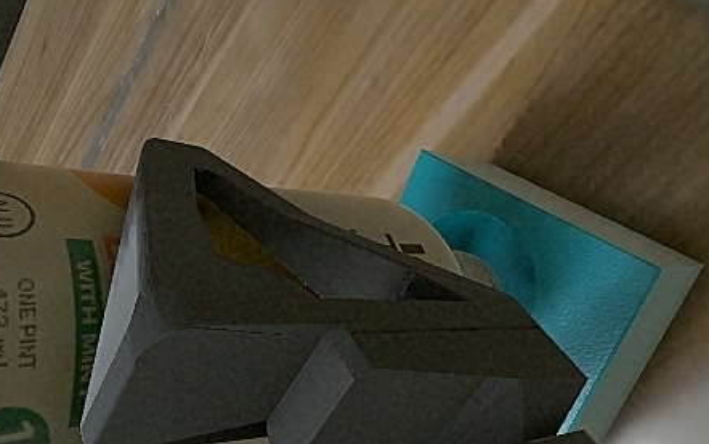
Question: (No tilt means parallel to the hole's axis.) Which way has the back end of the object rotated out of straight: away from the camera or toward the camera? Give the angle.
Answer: Away from the camera, 3°
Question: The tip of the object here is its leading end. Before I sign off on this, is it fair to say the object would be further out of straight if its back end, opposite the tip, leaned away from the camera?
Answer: Yes
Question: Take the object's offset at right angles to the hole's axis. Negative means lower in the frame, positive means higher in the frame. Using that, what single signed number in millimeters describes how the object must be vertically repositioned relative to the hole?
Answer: +6 mm
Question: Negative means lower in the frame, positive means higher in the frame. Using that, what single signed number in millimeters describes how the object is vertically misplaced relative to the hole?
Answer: -6 mm
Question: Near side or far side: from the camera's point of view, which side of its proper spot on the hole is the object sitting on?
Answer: Far side
